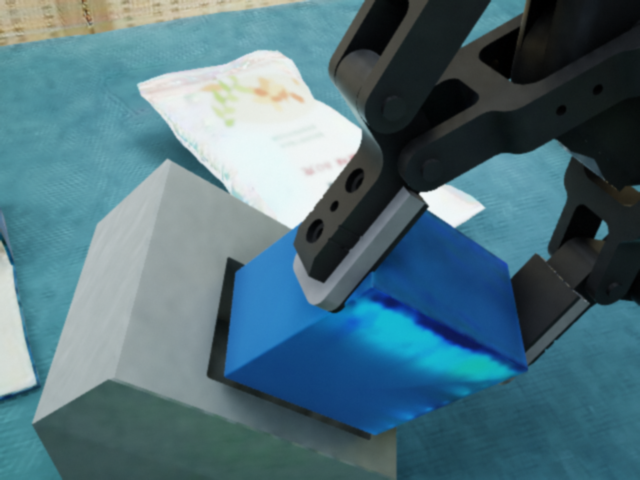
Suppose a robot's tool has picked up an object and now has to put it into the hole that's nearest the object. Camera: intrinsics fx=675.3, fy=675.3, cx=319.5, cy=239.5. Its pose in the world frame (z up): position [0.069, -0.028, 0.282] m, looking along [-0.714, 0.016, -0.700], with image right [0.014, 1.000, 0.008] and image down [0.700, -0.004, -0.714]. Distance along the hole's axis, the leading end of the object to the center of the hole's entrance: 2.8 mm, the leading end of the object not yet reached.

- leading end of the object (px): (306, 355)
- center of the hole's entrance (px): (300, 350)
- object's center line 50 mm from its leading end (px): (418, 293)
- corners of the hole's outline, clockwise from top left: (227, 256), (373, 330), (371, 441), (206, 377)
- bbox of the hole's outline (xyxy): [206, 256, 373, 441]
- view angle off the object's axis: 47.6°
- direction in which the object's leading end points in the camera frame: [-0.66, 0.46, 0.59]
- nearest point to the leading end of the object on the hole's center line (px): (306, 348)

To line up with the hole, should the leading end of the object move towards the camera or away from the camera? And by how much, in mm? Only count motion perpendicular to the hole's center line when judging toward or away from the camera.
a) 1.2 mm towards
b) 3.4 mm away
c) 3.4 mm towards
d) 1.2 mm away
d

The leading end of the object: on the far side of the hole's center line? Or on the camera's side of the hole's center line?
camera's side

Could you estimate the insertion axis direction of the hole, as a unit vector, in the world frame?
[-0.18, -0.65, -0.74]

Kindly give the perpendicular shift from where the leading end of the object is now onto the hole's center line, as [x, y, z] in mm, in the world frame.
[-2.5, -0.2, 0.8]

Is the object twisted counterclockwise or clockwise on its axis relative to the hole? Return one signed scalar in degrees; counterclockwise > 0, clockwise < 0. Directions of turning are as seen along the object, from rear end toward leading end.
+0.5

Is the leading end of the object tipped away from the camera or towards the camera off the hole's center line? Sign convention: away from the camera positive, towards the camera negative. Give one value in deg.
-2.5
